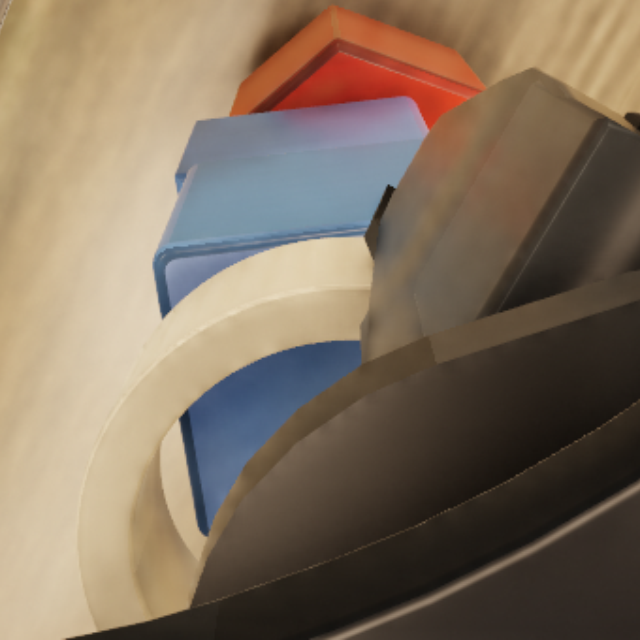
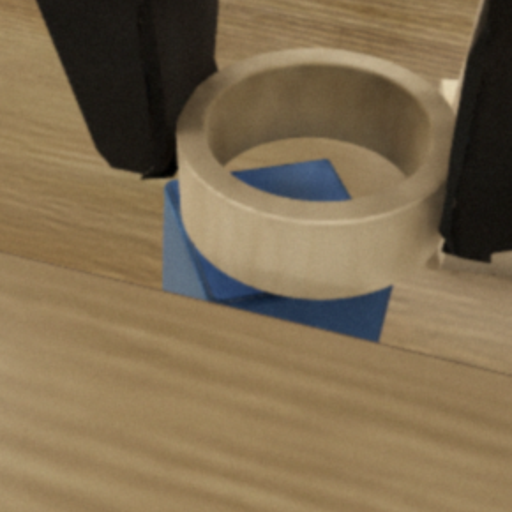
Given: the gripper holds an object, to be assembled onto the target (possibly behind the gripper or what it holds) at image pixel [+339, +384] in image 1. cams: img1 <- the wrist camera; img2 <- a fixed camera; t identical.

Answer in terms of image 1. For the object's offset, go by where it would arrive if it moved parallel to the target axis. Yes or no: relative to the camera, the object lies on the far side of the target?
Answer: Yes

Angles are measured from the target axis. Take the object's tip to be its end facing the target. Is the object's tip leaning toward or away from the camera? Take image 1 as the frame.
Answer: It's leaning away from the camera.

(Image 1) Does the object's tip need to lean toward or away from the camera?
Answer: It needs to lean toward the camera.

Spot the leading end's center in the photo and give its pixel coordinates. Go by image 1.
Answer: (346, 458)

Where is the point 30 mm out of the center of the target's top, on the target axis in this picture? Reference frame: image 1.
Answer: (352, 585)

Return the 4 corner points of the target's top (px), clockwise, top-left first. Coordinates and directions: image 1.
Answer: (144, 248), (492, 208), (514, 506), (197, 548)

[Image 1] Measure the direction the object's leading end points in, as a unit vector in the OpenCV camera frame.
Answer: [-0.08, -0.23, 0.97]

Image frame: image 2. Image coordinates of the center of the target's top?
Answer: (275, 224)

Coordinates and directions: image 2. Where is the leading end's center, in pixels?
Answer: (312, 203)

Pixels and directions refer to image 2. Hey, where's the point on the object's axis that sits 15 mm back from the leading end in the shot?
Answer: (317, 126)

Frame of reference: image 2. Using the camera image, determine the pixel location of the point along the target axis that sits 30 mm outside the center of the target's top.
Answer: (295, 58)

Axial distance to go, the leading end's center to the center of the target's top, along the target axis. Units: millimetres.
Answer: 3.3 mm

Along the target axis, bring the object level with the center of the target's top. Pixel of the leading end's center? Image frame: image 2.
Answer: (309, 219)

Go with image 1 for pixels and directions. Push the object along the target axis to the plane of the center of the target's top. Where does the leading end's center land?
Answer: (345, 440)

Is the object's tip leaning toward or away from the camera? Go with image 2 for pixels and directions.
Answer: It's leaning away from the camera.

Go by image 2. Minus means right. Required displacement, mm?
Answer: 5.2 mm
